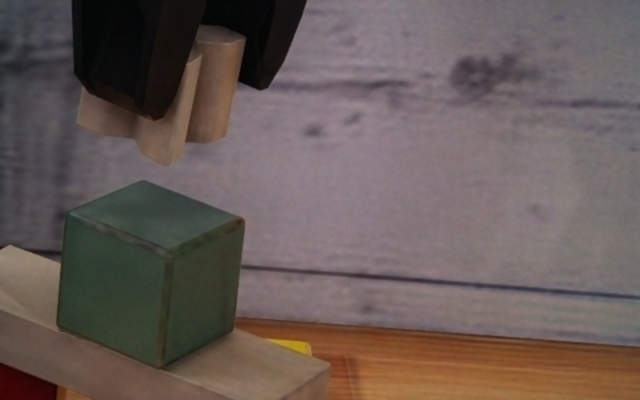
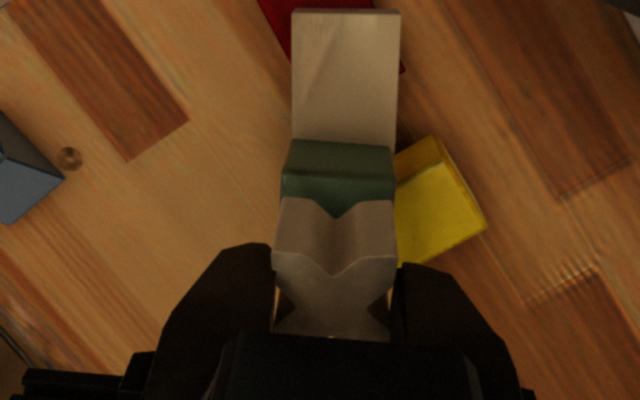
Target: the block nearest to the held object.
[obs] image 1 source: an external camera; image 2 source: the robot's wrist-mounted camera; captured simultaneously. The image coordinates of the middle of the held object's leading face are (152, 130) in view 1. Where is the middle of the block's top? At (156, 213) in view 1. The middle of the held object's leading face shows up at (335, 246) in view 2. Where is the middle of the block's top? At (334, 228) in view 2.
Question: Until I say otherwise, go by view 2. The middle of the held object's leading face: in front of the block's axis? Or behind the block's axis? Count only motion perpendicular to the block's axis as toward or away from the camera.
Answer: in front
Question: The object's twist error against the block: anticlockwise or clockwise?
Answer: The twist error is anticlockwise.
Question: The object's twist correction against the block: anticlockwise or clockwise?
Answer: The twist correction is clockwise.
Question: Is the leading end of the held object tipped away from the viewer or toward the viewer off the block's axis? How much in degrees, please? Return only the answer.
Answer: toward, 5.8°
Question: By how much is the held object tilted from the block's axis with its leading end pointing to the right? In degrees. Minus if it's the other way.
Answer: 0.6
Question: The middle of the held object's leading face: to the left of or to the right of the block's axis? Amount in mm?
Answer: 0 mm
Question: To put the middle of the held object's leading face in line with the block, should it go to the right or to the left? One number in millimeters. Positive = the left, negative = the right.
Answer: 0
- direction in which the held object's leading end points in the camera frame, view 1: [-0.20, 0.88, 0.44]
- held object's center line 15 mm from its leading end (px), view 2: (333, 282)
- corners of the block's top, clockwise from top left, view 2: (281, 167), (398, 177), (385, 285), (274, 276)
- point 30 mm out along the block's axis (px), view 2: (333, 282)
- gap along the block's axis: 19 mm
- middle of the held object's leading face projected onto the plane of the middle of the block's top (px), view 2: (335, 215)
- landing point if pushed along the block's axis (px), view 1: (144, 208)
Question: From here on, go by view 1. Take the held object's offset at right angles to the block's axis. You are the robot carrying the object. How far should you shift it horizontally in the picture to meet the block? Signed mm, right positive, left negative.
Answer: +3 mm
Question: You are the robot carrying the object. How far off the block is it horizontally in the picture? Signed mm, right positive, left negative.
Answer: -3 mm
